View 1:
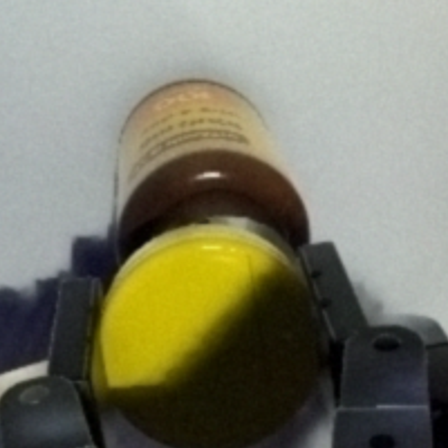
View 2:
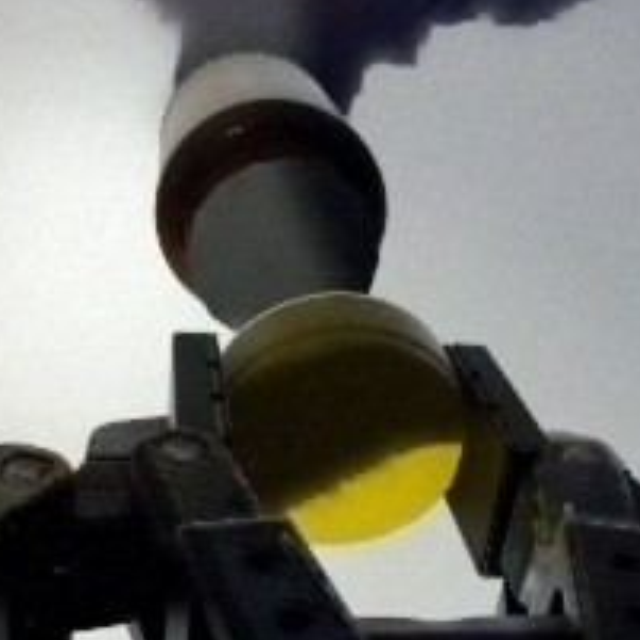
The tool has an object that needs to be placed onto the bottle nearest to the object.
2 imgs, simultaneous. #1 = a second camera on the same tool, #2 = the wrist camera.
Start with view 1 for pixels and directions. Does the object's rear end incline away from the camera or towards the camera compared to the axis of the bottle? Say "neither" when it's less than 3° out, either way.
towards
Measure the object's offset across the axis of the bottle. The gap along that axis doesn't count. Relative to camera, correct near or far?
Far
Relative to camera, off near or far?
Near
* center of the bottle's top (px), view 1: [224, 290]
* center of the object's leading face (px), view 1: [208, 326]
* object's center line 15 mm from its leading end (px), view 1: [211, 351]
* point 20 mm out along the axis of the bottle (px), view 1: [232, 332]
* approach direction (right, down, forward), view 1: [-0.10, -0.40, 0.91]
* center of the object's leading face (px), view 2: [330, 397]
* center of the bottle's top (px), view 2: [284, 255]
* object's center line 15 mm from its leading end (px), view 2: [341, 459]
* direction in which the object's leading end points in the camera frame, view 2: [0.03, -0.60, 0.80]
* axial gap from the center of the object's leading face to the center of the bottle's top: 0.037 m
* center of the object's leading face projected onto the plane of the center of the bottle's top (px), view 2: [304, 312]
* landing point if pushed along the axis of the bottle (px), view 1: [195, 249]
